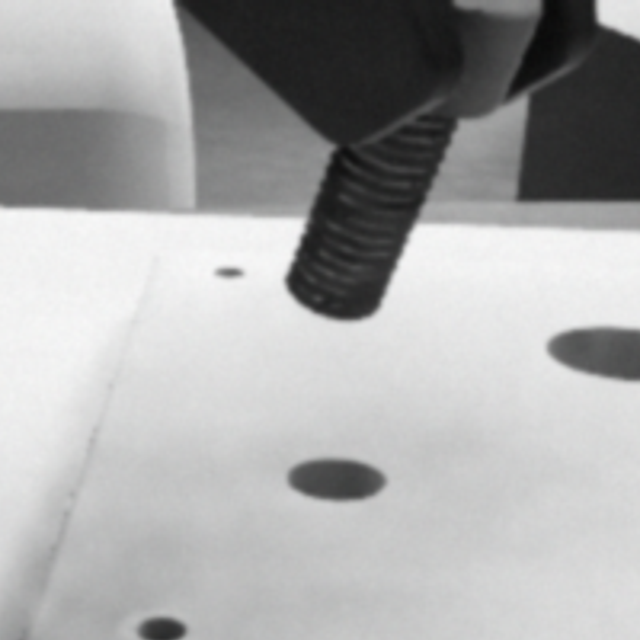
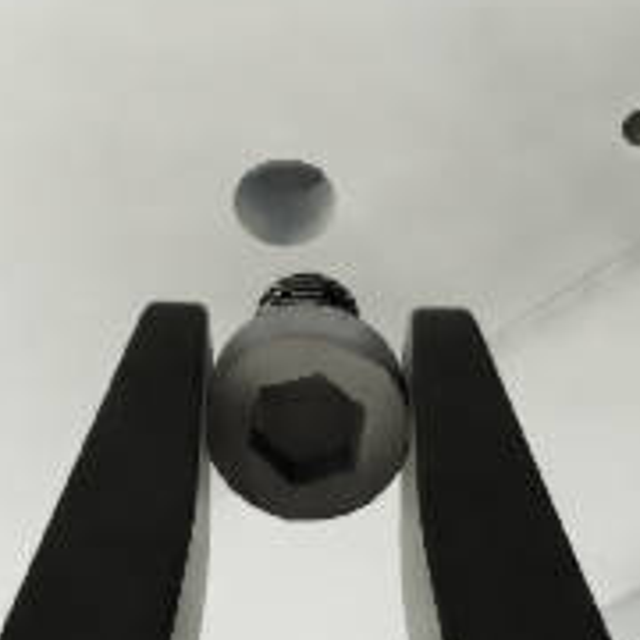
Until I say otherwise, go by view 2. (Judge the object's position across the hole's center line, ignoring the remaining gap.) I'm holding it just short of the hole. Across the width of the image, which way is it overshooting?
To the right.
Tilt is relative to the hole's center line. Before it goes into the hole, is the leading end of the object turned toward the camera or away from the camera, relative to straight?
away
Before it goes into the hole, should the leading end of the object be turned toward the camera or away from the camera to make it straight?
toward
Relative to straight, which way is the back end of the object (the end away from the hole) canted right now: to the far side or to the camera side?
Camera side
